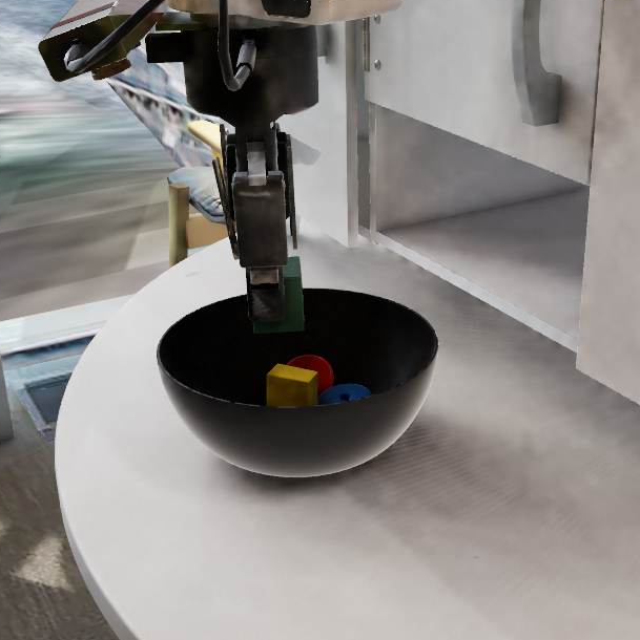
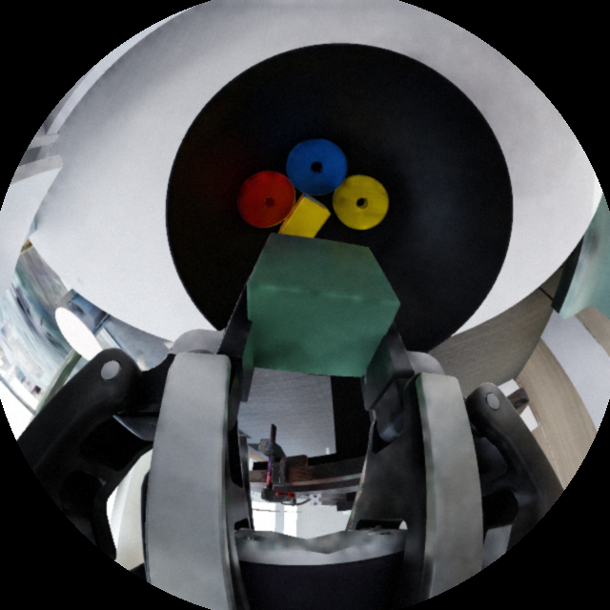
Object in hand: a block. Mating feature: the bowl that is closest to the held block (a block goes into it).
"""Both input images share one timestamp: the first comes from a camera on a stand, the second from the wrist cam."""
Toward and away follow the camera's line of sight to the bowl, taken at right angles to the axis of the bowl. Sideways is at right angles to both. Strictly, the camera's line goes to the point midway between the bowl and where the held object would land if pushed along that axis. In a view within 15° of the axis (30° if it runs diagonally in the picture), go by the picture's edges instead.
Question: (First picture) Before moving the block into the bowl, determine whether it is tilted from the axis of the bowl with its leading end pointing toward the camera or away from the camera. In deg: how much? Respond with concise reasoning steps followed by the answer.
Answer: If it were straight, the block would be seen about 66° from end-on
It's seen about 66° from end-on
Its tail end leans 66 - 66 = 0°
Answer: 0°
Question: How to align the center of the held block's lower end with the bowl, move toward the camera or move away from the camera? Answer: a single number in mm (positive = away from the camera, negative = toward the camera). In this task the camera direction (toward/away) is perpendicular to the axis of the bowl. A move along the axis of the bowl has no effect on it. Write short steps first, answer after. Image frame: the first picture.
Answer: The first picture: leading end at (278, 320), bowl at (299, 341)
The second picture: leading end at (314, 274), bowl at (364, 249)
Let g be the gap along the axis, d the offset away from the first picture's camera, and s the offset to the right in the first picture
s ≈ -12.0 mm
In the first picture it looks 13.2 mm out along the axis: 0.9 g + 0.43 d = 13.2
In the second picture it looks -1.8 mm out along the axis: 0.44 g - 0.64 d - 0.63 s = -1.8
Solving: g = 5.8 mm, d = 18.6 mm
Answer: -18.6
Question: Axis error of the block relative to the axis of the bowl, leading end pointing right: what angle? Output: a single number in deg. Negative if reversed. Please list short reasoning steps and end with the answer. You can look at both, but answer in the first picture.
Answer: Leading end at (278, 320)
20 mm back along its center line: (276, 291)
If it were straight, that would be at (277, 291)
The difference has a component of 0.5 px left
At about 1.63 px/mm, that's 0.5 / 1.63 = 0.3 mm
Its tail end leans asin(0.3 / 20) = 1° that way, so its leading end points right
Answer: 1
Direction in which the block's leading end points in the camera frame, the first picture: [0.00, 0.91, 0.42]
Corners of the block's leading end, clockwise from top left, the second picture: (270, 231), (369, 246), (349, 310), (266, 300)
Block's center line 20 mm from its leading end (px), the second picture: (315, 305)
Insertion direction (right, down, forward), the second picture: [0.00, -0.59, 0.81]
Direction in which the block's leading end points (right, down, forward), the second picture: [0.02, -0.60, 0.80]
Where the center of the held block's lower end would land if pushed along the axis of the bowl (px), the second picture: (313, 268)
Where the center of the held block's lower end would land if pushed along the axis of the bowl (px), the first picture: (279, 329)
